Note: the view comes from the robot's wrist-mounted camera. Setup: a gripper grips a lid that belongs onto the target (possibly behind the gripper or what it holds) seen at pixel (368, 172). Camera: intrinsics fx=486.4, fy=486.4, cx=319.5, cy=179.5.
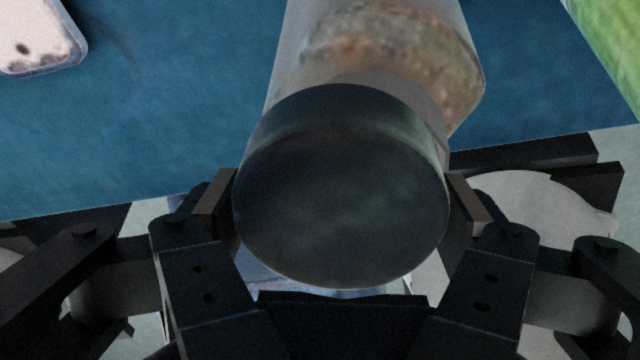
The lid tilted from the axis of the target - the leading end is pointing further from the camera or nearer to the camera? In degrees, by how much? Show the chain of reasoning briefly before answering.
Leading end at (340, 170)
20 mm back along its center line: (339, 210)
If it were straight, that would be at (339, 218)
The difference has a component of 7.1 px nearer to the camera
At about 2.23 px/mm, that's 7.1 / 2.23 = 3.2 mm
Its rear end leans asin(3.2 / 20) = 9° that way, so its leading end points further from the camera
Final answer: 9° further

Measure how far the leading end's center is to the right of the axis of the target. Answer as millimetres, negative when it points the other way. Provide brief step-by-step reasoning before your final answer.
Leading end at (340, 170), target at (368, 172)
Gap along the axis ≈ 6.7 mm
Pushed straight on, it lands at (340, 155)
Its miss has a component of 27.9 px to the left
Scale that way ≈ 2.99 px/mm
Offset = 27.9 / 2.99 = 9.3 mm
Final answer: -9.3

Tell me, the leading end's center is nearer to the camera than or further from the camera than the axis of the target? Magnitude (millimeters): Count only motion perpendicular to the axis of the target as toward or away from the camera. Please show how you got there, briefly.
Leading end at (340, 170), target at (368, 172)
Gap along the axis ≈ 6.7 mm
Pushed straight on, it lands at (340, 155)
Its miss has a component of 17.2 px nearer to the camera
Scale that way ≈ 2.14 px/mm
Offset = 17.2 / 2.14 = 8.0 mm
Final answer: 8.0 mm nearer
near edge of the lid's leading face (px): (337, 82)
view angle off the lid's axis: 36°
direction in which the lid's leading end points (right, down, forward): [0.04, -0.60, 0.80]
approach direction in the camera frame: [0.05, -0.72, 0.69]
